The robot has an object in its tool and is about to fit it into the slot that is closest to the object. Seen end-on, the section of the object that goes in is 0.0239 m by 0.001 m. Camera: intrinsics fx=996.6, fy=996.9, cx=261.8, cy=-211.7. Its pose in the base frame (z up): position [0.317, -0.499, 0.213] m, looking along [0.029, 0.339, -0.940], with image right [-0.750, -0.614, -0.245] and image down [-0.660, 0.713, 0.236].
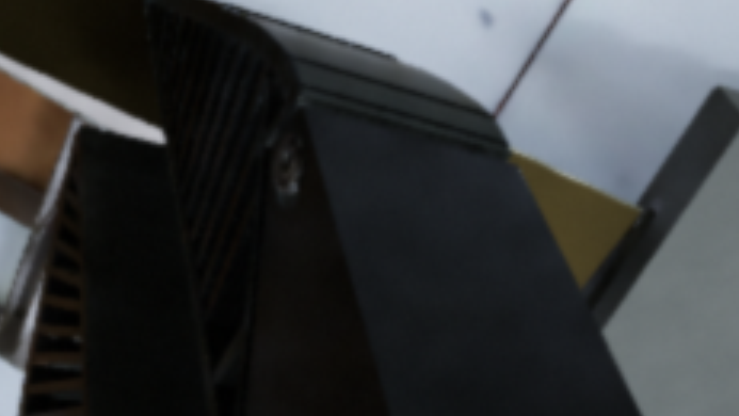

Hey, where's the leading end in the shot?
[600, 262]
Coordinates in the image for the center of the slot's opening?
[614, 267]
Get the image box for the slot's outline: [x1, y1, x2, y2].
[574, 204, 656, 328]
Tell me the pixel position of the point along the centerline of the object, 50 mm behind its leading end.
[315, 127]
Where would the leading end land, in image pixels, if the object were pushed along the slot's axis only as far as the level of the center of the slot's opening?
[614, 265]
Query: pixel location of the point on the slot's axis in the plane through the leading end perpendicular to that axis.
[600, 265]
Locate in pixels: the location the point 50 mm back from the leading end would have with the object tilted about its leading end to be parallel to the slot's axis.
[310, 202]
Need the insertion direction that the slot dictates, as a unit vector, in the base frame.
[-0.88, -0.26, -0.40]
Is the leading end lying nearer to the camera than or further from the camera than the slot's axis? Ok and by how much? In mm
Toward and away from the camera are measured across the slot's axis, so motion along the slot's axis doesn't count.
further, 0.1 mm
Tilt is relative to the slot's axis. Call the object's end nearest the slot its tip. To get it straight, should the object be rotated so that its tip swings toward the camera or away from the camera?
Away from the camera
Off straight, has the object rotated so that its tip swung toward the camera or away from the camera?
Toward the camera
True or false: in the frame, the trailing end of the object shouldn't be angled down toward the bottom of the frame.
False
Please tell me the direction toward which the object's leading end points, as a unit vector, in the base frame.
[-0.96, -0.21, -0.17]
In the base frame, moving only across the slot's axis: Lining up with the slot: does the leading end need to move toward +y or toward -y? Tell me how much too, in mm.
+y, 0.2 mm
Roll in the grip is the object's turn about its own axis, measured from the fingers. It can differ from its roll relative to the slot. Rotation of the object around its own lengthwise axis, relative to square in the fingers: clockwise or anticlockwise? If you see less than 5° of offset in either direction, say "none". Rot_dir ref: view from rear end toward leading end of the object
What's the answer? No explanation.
none
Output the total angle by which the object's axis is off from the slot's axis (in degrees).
14°
